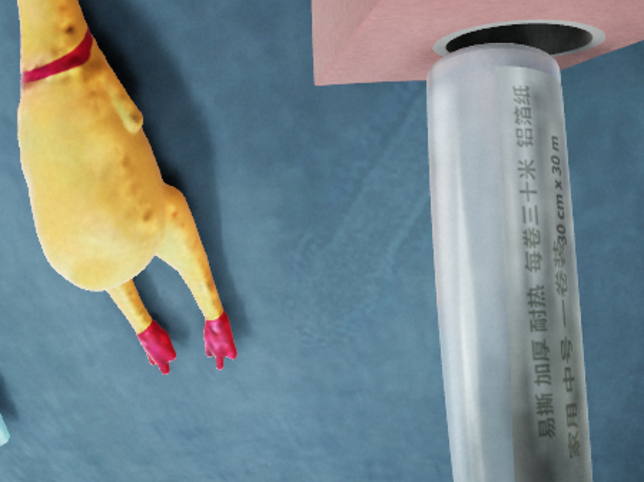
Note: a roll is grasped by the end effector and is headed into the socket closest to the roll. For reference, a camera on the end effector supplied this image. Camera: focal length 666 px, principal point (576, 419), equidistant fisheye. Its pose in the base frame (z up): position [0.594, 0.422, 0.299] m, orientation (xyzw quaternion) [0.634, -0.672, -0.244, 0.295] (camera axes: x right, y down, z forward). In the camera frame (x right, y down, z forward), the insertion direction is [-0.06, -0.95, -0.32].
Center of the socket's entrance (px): (519, 42)
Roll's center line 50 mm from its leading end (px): (502, 232)
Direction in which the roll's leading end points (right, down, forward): [-0.08, -0.99, -0.10]
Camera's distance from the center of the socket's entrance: 19.9 cm
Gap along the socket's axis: 6.7 mm
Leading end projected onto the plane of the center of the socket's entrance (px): (491, 47)
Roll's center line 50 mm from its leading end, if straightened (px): (503, 235)
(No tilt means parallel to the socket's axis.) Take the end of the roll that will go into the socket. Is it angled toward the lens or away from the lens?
Away from the lens
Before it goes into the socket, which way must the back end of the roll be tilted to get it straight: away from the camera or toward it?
The back end must be tilted 13° away from the camera.
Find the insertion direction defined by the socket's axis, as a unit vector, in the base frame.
[0.90, 0.00, -0.44]
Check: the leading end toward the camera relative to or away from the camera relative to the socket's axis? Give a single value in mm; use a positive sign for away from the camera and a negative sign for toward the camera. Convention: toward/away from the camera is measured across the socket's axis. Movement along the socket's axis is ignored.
+3.5
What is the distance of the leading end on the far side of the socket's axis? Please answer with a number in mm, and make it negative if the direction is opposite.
+3.5
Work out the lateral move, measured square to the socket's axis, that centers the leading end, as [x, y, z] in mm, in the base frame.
[1.5, -8.2, 3.0]
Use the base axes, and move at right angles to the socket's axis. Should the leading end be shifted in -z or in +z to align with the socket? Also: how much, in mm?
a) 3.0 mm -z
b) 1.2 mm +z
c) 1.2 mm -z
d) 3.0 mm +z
d
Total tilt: 13 deg
